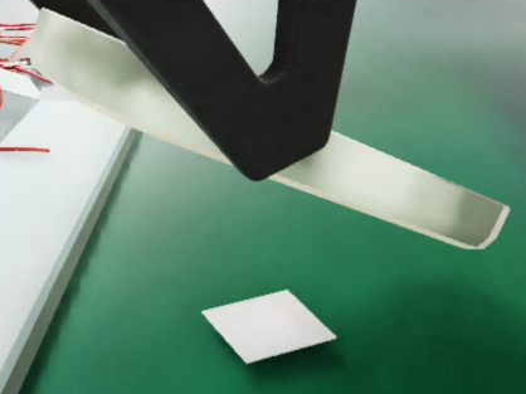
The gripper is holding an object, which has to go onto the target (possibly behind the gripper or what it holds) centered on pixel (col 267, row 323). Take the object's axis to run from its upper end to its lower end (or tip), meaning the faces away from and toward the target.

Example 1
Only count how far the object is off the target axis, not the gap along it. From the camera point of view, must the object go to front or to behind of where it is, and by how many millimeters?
To behind, 1 mm

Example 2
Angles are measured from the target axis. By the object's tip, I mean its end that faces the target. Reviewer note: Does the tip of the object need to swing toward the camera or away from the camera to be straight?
The tip needs to swing 17° away from the camera.

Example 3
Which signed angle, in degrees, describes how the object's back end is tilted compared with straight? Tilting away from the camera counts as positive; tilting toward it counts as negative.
+17°

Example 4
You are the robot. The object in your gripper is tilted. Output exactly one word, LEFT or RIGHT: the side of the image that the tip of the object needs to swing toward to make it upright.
RIGHT

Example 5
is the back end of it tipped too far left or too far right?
right
